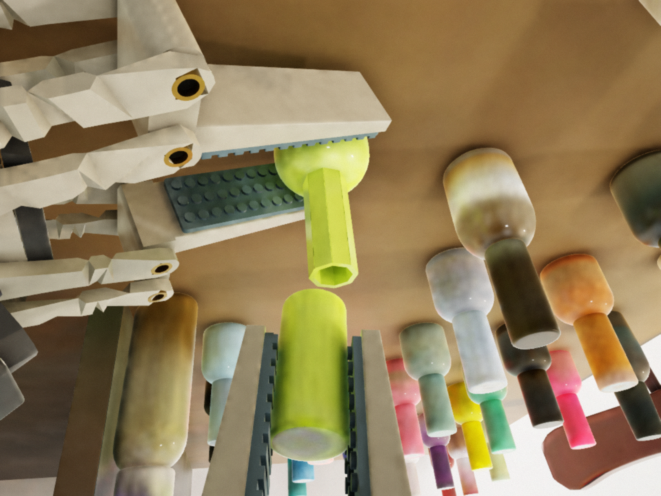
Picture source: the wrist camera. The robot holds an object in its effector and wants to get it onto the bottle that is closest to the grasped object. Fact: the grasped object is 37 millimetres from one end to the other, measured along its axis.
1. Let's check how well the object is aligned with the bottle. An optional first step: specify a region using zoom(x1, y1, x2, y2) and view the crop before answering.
zoom(110, 176, 430, 496)
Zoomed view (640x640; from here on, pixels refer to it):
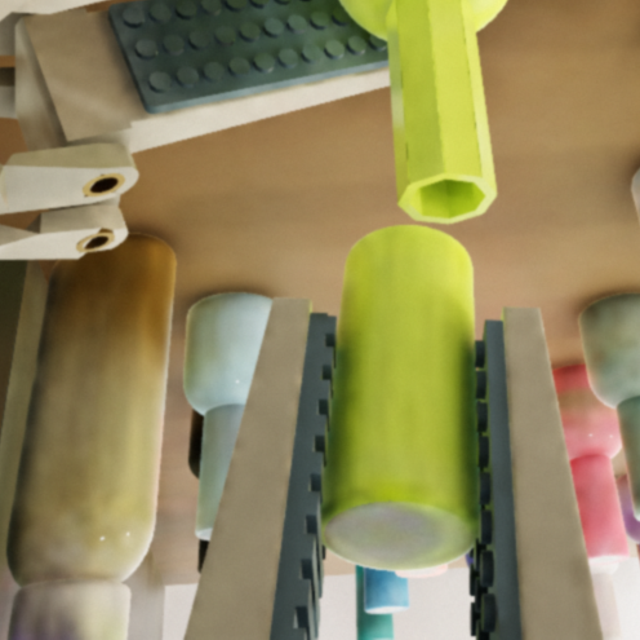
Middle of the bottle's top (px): (447, 199)
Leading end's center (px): (409, 265)
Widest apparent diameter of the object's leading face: 127 px
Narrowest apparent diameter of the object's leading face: 83 px
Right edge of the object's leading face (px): (472, 263)
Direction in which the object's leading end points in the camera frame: [0.01, -0.67, 0.74]
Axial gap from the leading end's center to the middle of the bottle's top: 5.8 mm
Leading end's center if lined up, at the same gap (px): (451, 238)
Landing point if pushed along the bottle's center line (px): (406, 226)
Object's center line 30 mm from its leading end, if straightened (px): (426, 500)
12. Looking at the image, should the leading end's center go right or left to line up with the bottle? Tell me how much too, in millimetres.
Right, 5.8 mm
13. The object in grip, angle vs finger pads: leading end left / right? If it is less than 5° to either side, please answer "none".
none
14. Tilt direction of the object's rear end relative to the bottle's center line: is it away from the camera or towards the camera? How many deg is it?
Towards, 13°
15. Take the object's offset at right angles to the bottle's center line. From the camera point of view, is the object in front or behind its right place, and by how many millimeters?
Behind, 6.1 mm
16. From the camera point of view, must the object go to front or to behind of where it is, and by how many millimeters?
To front, 6.1 mm
